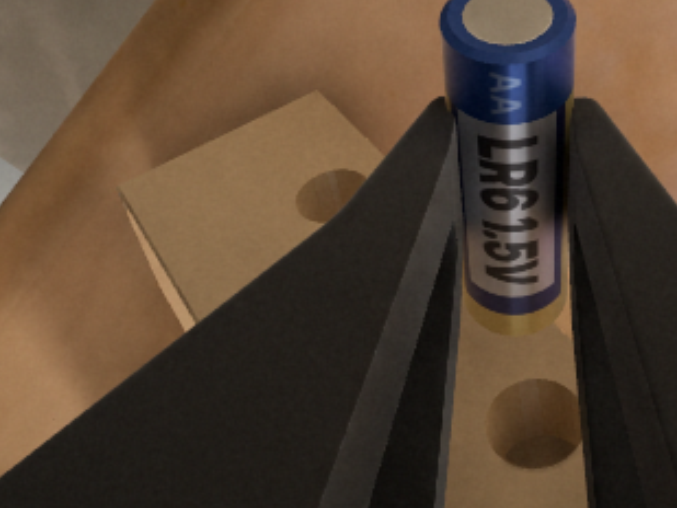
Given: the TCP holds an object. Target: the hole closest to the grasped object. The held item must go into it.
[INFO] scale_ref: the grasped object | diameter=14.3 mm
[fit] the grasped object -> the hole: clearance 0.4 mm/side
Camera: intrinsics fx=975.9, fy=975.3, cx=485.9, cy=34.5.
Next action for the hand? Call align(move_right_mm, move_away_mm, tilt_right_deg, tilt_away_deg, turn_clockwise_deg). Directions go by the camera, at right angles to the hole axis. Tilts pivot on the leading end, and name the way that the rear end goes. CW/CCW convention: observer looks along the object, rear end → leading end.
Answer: align(0.1, -2.9, -4, 7, 0)
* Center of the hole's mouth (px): (535, 421)
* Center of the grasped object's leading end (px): (515, 295)
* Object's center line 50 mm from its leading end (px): (507, 16)
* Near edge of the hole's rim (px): (542, 468)
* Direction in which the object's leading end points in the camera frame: [0.04, 0.76, 0.65]
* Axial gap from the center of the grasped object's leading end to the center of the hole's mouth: 24.9 mm
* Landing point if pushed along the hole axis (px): (531, 405)
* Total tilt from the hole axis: 8 degrees
